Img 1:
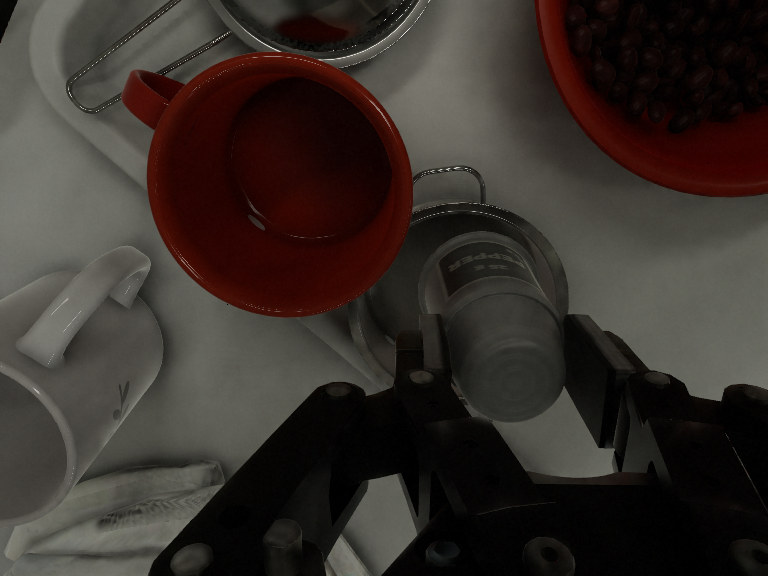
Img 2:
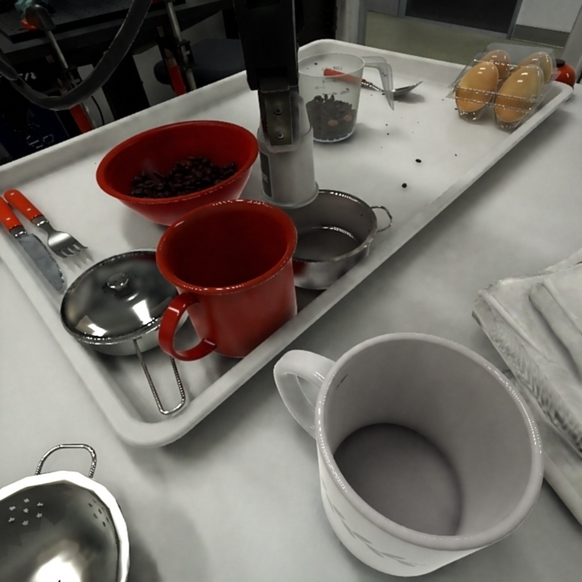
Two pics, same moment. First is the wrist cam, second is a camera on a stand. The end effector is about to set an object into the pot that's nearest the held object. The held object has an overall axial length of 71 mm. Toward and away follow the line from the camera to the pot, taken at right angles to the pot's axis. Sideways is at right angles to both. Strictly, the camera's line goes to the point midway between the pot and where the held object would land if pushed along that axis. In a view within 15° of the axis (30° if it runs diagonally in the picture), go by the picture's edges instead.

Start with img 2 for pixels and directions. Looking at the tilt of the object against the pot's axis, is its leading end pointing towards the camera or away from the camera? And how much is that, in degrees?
0.6 deg away
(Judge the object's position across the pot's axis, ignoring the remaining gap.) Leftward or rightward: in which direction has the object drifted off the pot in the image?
Leftward
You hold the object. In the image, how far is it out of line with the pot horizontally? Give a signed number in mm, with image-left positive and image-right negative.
+21.2 mm
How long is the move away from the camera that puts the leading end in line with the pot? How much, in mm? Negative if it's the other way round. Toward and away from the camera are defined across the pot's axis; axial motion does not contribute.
-3.8
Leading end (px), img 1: x=477, y=288
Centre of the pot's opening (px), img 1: x=458, y=311
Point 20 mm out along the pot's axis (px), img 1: x=463, y=329
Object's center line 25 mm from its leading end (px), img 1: x=488, y=314
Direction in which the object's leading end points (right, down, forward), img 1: [0.02, -0.36, 0.93]
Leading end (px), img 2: x=289, y=192
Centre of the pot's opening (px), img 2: x=317, y=222
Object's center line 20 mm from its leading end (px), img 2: x=287, y=169
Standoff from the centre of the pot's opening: 28.3 mm
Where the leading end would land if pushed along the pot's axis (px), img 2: x=292, y=220
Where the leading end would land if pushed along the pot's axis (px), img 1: x=468, y=265
